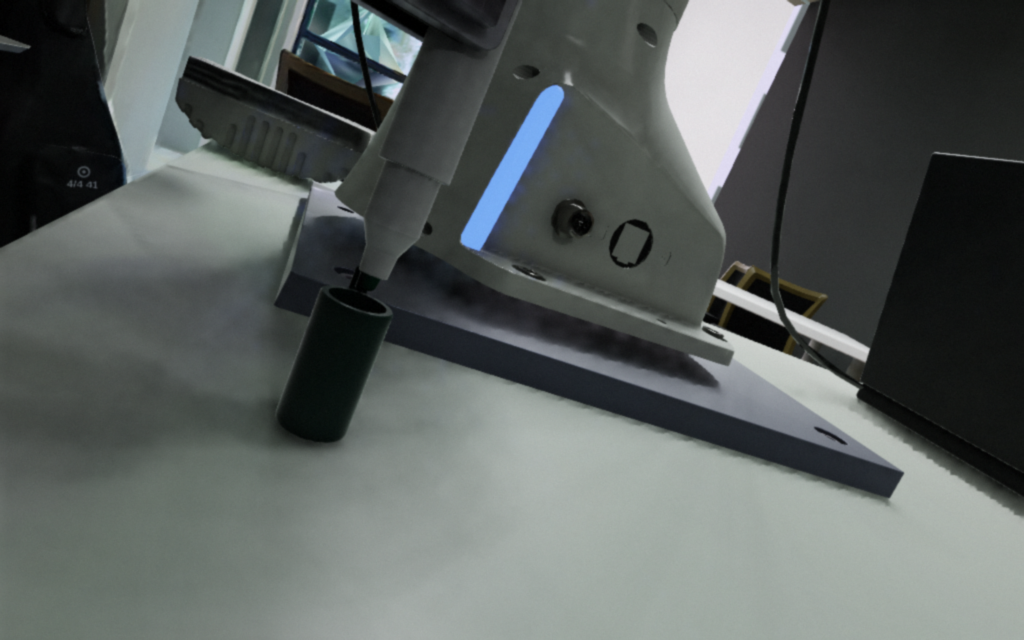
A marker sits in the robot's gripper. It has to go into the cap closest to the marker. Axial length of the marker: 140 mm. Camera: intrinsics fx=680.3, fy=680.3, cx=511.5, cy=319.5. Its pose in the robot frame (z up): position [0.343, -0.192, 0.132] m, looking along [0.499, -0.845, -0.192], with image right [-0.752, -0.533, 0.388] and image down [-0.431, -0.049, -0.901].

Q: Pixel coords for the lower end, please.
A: (366, 290)
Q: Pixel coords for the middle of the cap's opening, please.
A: (357, 300)
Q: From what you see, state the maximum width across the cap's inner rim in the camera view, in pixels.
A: 62 px
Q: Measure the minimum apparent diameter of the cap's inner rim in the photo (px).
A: 15 px
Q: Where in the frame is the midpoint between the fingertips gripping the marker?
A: (491, 15)
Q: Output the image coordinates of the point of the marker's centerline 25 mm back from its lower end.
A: (406, 191)
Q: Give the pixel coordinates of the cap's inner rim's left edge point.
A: (328, 290)
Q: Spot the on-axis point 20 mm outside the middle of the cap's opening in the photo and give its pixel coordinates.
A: (388, 220)
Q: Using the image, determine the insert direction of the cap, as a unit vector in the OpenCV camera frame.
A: [-0.39, 0.90, 0.19]
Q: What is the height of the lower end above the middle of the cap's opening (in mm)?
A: 2.2 mm
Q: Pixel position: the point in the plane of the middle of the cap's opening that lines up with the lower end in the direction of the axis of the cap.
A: (363, 298)
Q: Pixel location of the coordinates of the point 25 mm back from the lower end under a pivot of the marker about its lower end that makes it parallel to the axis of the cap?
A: (404, 191)
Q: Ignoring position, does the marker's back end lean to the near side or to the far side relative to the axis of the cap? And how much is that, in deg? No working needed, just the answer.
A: far side, 4°
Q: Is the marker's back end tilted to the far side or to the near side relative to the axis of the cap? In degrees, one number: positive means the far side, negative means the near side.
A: 4
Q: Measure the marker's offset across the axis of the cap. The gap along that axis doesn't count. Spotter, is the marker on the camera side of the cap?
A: No
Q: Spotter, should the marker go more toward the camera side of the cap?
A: Yes
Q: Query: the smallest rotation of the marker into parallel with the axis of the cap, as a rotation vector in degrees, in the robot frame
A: [-4, -2, 0]
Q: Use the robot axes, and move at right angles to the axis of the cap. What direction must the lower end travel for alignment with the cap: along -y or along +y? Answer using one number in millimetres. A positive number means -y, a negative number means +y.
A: -3.6
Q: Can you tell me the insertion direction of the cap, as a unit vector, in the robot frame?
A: [0.00, 0.00, -1.00]
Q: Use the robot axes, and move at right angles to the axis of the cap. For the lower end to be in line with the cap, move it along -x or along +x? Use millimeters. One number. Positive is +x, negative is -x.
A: -1.9
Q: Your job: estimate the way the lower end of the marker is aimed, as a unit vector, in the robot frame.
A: [-0.04, 0.06, -1.00]
